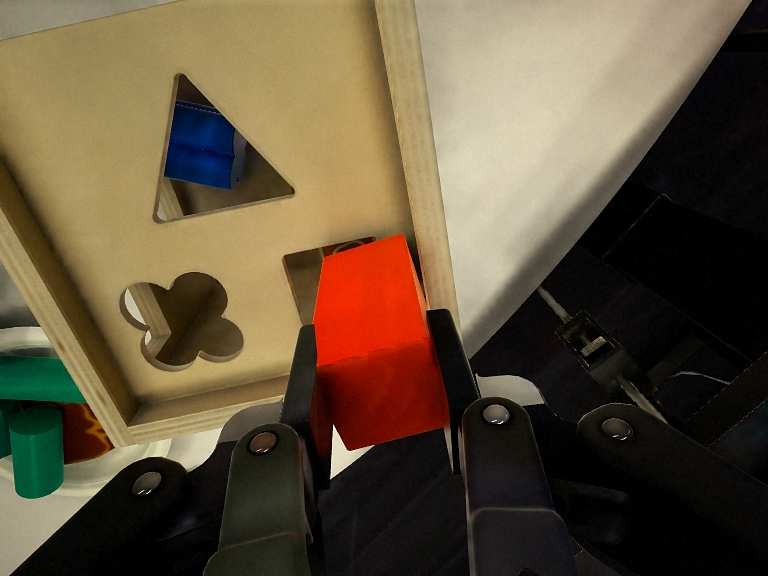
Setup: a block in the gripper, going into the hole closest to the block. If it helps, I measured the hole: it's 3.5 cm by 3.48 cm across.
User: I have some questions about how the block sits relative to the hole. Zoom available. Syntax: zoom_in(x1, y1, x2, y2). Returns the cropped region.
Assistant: zoom_in(210, 190, 520, 500)
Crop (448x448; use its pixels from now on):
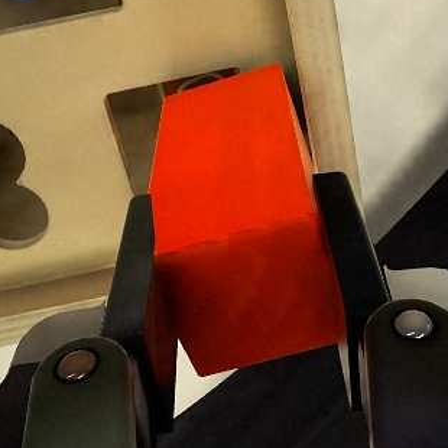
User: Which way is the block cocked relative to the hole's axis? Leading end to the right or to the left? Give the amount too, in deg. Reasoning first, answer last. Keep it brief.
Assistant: Leading end at [239, 129]
50 mm back along its center line: [250, 262]
If it were straight, that would be at [254, 246]
The difference has a component of 4.4 px to the left
At about 5.67 px/mm, that's 4.4 / 5.67 = 0.8 mm
Its rear end leans asin(0.8 / 50) = 1° that way, so its leading end points to the right
Answer: right, 1°
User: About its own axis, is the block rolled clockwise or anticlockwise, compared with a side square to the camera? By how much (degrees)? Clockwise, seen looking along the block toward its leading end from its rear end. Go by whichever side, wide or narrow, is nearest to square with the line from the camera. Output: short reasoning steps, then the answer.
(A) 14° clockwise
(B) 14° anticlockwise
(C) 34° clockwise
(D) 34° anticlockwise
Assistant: Across its leading end, its midline runs from [184, 146] to [295, 112]
Square to the camera, that would run from [180, 134] to [298, 125]
So it's rolled about 14° anticlockwise
Answer: B
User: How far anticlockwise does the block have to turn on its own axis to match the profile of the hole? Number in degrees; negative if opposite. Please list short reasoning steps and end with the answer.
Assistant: Across its leading end, its midline runs from [184, 146] to [295, 112]
Matched to the hole, that would run from [182, 141] to [297, 118]
So it's rolled about 7° anticlockwise
Answer: -7
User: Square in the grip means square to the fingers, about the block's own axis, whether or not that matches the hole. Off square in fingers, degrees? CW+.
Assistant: -11°
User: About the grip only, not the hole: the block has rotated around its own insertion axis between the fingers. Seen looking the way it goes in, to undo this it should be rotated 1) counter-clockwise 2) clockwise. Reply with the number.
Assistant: 2
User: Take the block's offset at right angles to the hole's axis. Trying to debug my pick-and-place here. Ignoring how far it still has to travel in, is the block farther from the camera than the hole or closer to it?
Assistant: Closer
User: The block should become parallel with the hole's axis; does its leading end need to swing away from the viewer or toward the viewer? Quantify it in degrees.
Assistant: away, 4°
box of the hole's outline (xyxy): [101, 65, 267, 214]
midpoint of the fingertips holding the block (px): [246, 227]
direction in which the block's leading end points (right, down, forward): [-0.05, -0.49, 0.87]
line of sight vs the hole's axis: 25°
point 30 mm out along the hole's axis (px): [185, 203]
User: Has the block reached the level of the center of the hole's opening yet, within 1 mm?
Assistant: no
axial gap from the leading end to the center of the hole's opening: 6.1 mm
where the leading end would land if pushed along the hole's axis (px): [238, 120]
